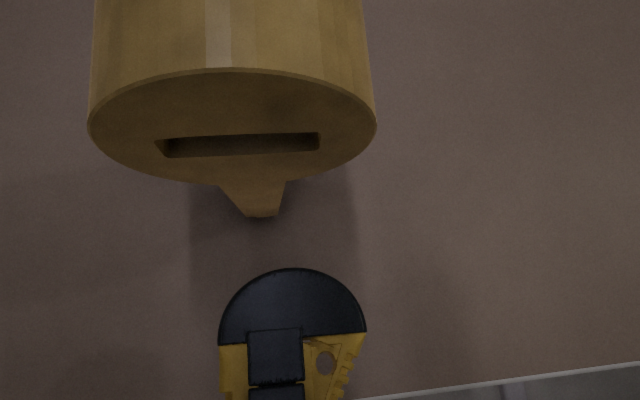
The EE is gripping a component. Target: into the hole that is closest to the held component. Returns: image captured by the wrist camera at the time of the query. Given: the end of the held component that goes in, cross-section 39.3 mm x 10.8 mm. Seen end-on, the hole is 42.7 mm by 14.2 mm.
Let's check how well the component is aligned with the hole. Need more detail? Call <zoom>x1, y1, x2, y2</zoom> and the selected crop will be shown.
<zoom>30, 30, 400, 400</zoom>
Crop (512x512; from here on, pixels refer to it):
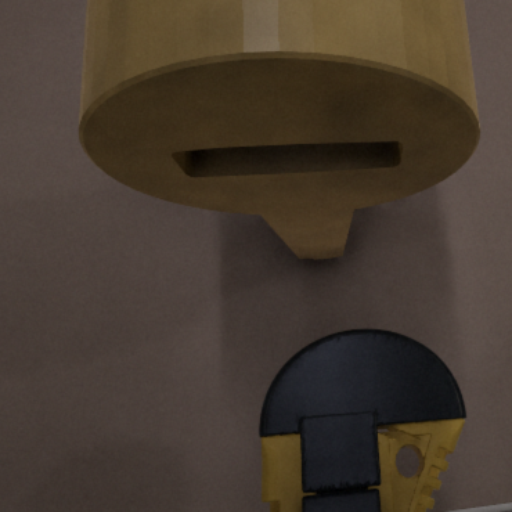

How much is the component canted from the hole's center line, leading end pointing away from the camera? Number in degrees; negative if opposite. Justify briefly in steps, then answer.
If it were straight, the component would be seen about 84° from end-on
It's seen about 77° from end-on
Its rear end leans 84 - 77 = 7° toward the camera, so its leading end points away from the camera
So: +7

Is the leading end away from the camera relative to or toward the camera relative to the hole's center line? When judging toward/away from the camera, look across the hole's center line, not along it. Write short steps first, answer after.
Leading end at [357, 332], hole at [291, 159]
Gap along the axis ≈ 32.4 mm
Pushed straight in, it lands at [348, 184]
Its miss has a component of 27.1 px away from the camera
Scale that way ≈ 1.77 px/mm
Offset = 27.1 / 1.77 = 15.3 mm
So: away

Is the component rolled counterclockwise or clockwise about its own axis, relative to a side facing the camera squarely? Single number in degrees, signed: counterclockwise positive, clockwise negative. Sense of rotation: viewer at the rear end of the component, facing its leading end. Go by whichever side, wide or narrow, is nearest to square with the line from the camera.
-1

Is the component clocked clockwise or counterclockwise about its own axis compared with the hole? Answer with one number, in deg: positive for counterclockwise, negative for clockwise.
-1

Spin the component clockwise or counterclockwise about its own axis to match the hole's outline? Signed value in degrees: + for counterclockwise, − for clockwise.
+1
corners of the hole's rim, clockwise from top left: [166, 150], [404, 138], [399, 167], [188, 178]
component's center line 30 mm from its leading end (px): [368, 490]
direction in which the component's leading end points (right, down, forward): [-0.09, -0.92, 0.37]
